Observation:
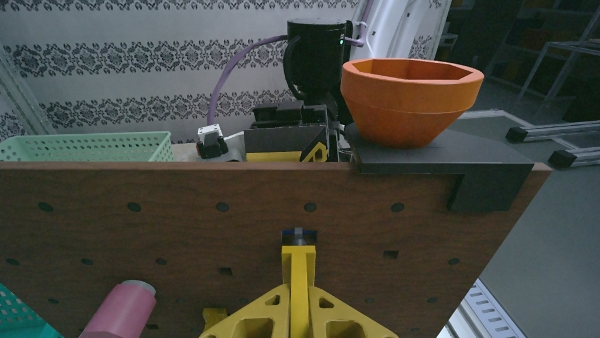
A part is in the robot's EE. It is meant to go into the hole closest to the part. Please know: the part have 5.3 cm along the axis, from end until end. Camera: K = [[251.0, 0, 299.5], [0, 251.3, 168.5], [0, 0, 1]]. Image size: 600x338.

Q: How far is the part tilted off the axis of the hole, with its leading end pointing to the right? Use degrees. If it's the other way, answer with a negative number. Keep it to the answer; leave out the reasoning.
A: -1
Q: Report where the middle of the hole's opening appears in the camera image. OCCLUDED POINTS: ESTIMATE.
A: x=299, y=236
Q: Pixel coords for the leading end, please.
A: x=298, y=238
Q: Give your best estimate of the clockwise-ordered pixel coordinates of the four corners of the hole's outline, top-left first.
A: x=281, y=230, x=317, y=230, x=316, y=242, x=281, y=242
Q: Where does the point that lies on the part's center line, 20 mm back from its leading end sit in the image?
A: x=298, y=274
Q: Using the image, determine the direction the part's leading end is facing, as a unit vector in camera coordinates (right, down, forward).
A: [-0.02, -0.52, 0.85]
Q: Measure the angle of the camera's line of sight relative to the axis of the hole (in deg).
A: 49
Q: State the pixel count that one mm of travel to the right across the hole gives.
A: 2.0
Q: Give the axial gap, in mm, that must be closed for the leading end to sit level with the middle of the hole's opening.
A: 1.1 mm
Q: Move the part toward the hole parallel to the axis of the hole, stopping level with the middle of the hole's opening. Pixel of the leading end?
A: x=298, y=237
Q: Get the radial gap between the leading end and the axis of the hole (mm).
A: 0.5
